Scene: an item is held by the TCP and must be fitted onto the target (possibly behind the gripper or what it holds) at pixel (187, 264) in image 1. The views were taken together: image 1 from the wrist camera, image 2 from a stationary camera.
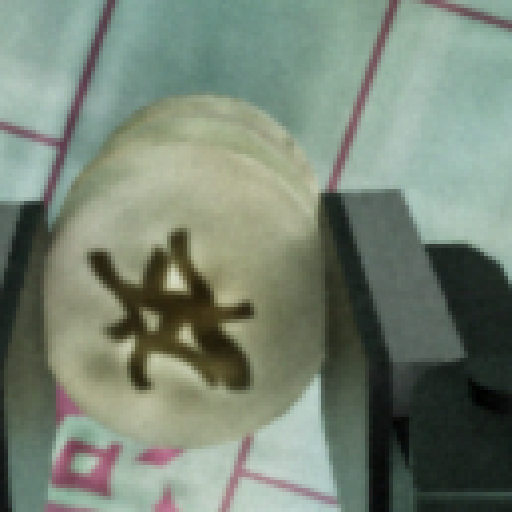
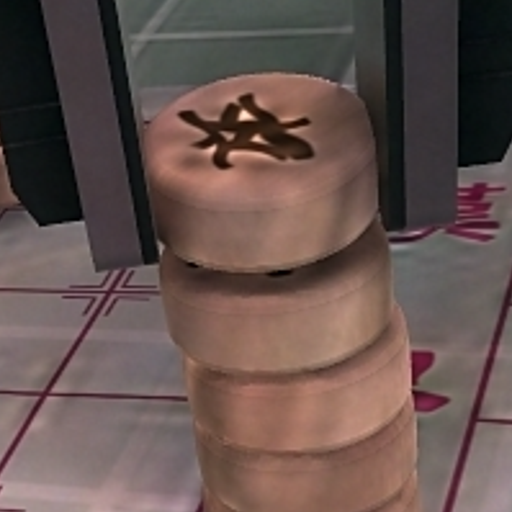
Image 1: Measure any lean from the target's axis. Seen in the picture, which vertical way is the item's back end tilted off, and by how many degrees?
Down, 8°
